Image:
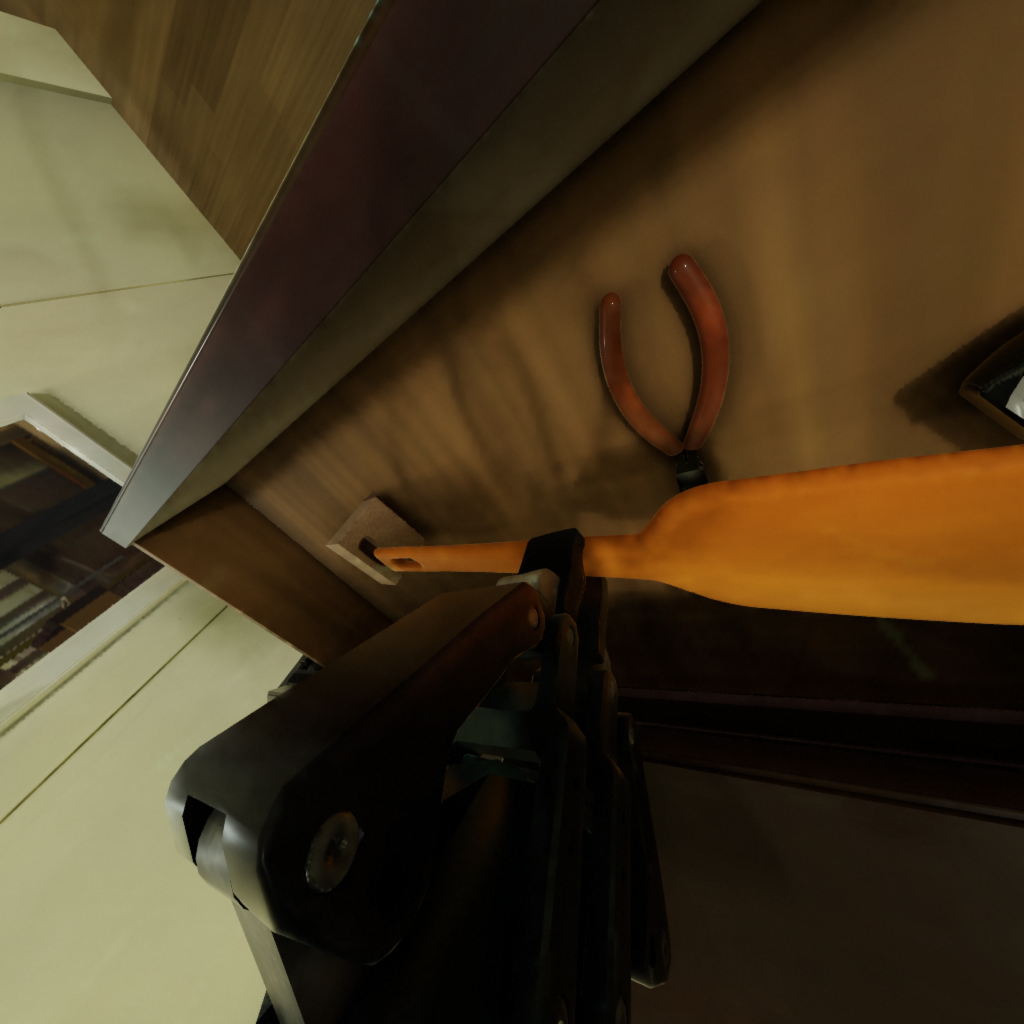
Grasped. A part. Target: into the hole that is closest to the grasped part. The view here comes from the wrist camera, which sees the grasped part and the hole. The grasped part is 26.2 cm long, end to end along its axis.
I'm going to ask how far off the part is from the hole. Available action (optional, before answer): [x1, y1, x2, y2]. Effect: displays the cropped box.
[330, 480, 480, 630]
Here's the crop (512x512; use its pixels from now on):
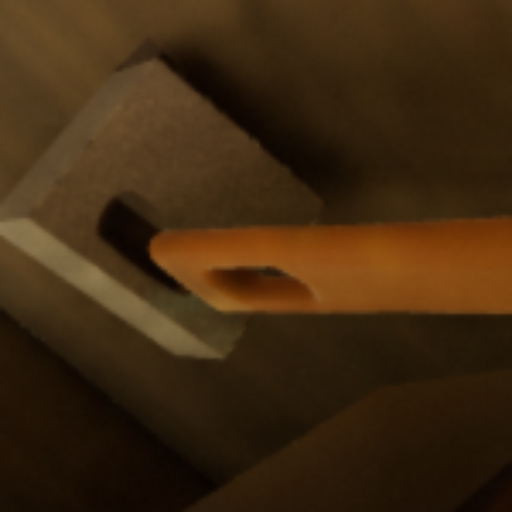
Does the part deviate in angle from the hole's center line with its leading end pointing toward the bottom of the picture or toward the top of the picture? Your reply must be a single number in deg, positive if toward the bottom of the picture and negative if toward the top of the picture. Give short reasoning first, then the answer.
Leading end at [190, 272]
50 mm back along its center line: [340, 274]
If it were straight, that would be at [324, 269]
The difference has a component of 6.3 px toward the bottom of the picture
At about 5.91 px/mm, that's 6.3 / 5.91 = 1.1 mm
Its back end leans asin(1.1 / 50) = 1° that way, so its leading end points toward the top of the picture
Final answer: -1
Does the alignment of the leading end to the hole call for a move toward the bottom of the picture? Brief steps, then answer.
Leading end at [190, 272], hole at [157, 245]
Gap along the axis ≈ 26.4 mm
Pushed straight in, it lands at [134, 274]
Its miss has a component of 28.1 px toward the bottom of the picture
Scale that way ≈ 4.6 px/mm
Offset = 28.1 / 4.6 = 6.1 mm
Final answer: no
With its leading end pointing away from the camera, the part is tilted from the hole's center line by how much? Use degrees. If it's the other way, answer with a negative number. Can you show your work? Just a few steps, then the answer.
If it were straight, the part would be seen about 25° from end-on
It's seen about 29° from end-on
Its back end leans 29 - 25 = 4° further from the camera, so its leading end points nearer to the camera
Final answer: -4
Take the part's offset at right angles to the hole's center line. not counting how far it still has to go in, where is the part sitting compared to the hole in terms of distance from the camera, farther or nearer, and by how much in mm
nearer, 5.0 mm
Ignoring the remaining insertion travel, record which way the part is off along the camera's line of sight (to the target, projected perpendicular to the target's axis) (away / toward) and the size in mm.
Toward, 5.0 mm
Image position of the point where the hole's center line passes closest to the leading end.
[213, 241]
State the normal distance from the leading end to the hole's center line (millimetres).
7.9 mm
